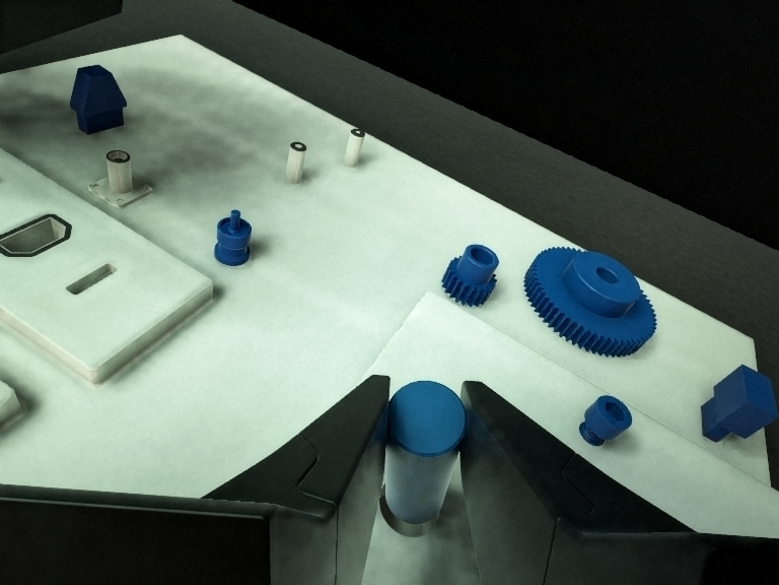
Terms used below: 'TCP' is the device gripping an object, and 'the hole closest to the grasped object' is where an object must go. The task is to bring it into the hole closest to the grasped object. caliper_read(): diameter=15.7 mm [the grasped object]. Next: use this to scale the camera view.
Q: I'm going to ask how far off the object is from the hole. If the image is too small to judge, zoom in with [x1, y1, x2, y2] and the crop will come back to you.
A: [350, 335, 600, 585]
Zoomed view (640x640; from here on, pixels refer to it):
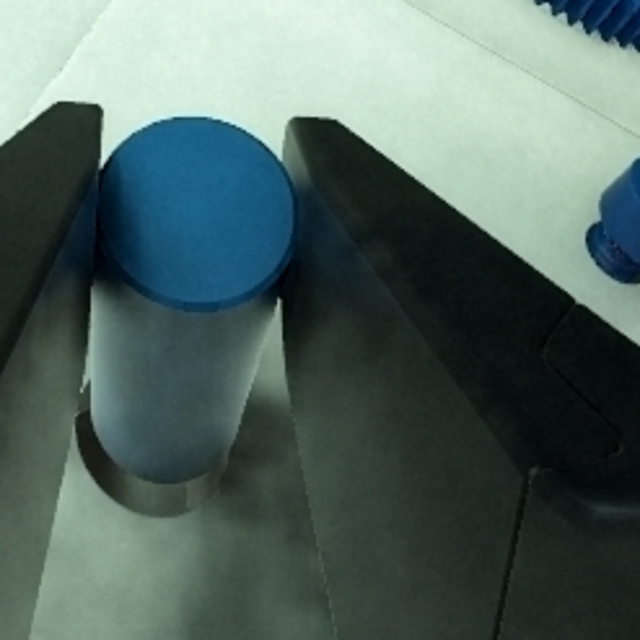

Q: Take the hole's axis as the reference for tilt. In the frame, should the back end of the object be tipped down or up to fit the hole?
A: up

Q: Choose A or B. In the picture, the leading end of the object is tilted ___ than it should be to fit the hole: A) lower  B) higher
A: B

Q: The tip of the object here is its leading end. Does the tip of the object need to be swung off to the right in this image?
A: No.

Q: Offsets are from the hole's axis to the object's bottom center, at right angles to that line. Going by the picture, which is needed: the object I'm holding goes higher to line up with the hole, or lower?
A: lower

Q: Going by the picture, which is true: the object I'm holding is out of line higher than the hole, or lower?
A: higher
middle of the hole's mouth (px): [153, 432]
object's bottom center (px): [165, 405]
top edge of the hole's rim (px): [150, 355]
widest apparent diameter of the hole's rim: 168 px
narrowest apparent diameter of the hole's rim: 142 px
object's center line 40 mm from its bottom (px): [188, 254]
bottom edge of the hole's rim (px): [155, 516]
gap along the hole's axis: 3.0 mm
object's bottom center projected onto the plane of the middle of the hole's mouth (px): [156, 417]
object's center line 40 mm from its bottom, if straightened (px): [310, 207]
